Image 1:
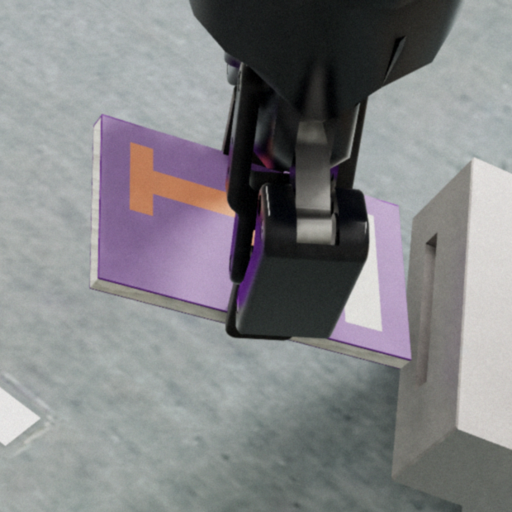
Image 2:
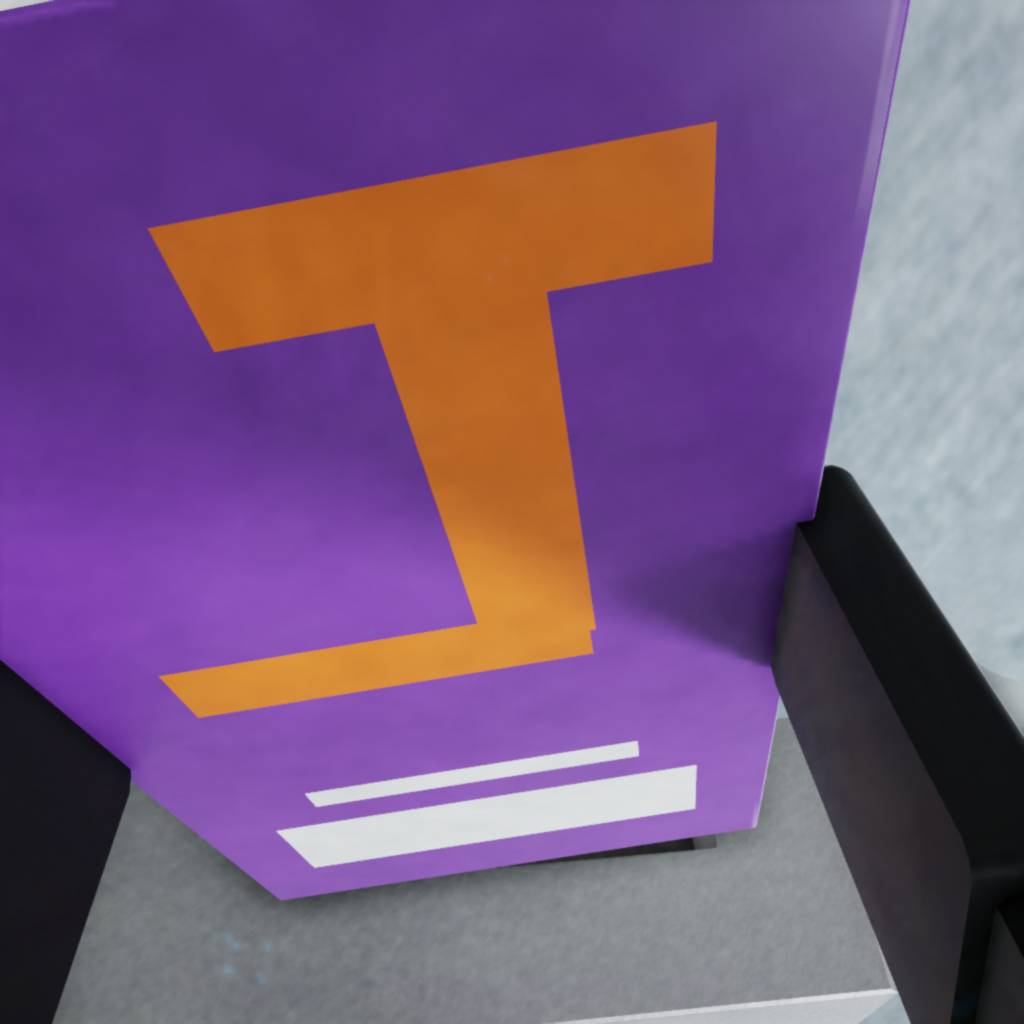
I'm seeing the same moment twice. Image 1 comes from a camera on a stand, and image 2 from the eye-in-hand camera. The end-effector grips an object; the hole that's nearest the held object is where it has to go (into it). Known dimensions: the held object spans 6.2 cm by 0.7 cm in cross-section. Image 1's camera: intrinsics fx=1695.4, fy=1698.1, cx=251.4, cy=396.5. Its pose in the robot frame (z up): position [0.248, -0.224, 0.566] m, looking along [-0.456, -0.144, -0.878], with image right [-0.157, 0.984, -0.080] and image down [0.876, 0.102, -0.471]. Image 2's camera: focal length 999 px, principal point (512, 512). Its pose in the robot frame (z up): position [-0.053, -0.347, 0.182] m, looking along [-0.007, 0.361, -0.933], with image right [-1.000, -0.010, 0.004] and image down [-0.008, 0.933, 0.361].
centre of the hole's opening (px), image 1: (426, 309)
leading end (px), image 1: (399, 285)
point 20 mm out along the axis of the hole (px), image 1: (375, 289)
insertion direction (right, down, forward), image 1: [0.89, 0.33, 0.32]
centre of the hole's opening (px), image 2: (497, 840)
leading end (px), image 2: (512, 837)
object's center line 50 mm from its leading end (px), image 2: (435, 664)
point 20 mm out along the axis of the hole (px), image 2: (496, 784)
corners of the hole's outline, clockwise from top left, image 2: (277, 833), (706, 796), (717, 847), (274, 888)
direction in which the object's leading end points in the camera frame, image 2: [0.14, 0.57, 0.81]
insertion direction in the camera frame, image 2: [-0.01, 0.62, 0.78]
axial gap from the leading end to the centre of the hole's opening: 13 mm
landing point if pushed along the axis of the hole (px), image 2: (511, 872)
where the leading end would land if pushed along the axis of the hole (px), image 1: (433, 299)
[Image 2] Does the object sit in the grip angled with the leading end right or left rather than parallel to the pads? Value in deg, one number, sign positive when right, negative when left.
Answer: +0.6
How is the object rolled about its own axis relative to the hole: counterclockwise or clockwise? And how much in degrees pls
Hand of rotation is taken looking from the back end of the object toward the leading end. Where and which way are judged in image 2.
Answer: counterclockwise, 0.7 degrees
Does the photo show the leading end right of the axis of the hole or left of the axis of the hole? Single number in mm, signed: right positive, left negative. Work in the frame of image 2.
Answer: +2
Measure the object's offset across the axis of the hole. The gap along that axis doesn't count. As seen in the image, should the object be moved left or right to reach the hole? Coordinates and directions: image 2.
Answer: Left
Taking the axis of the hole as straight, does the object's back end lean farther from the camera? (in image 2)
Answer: no
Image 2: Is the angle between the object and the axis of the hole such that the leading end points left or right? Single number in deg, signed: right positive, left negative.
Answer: +8.5
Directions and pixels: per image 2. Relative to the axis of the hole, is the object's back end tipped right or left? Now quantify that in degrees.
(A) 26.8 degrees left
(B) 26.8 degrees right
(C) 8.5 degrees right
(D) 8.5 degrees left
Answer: D
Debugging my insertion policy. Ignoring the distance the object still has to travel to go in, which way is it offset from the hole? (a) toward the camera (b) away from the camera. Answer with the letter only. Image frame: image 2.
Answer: a
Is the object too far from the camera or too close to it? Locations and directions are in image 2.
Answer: Too close to the camera, by 5 mm.
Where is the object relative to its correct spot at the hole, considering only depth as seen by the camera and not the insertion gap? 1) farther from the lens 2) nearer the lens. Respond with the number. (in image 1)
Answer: 2
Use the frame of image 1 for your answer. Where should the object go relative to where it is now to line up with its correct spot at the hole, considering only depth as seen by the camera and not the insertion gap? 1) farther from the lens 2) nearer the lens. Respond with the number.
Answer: 1
